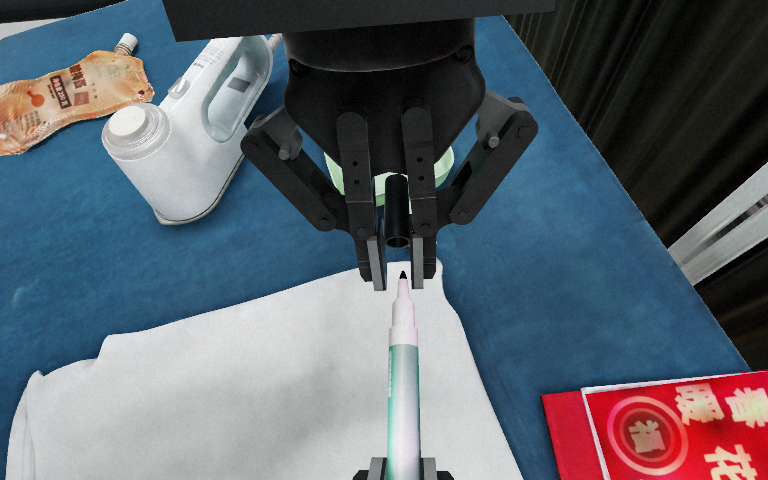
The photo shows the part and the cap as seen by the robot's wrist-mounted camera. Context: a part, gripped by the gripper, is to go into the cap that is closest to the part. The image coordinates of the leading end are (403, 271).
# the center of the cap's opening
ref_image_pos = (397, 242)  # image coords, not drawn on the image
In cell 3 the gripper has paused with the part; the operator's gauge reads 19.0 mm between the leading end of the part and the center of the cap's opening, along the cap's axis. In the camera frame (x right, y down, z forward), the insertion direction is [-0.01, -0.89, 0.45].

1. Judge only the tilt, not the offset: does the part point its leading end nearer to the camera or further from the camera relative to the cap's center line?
Further
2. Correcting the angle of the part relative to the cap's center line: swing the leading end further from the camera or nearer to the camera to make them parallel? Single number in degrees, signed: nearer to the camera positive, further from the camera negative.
6
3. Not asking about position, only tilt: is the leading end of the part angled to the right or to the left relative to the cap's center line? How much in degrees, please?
Right, 1°
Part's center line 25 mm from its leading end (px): (403, 313)
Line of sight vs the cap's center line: 63°
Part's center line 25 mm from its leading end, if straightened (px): (404, 315)
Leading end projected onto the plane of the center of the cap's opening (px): (402, 240)
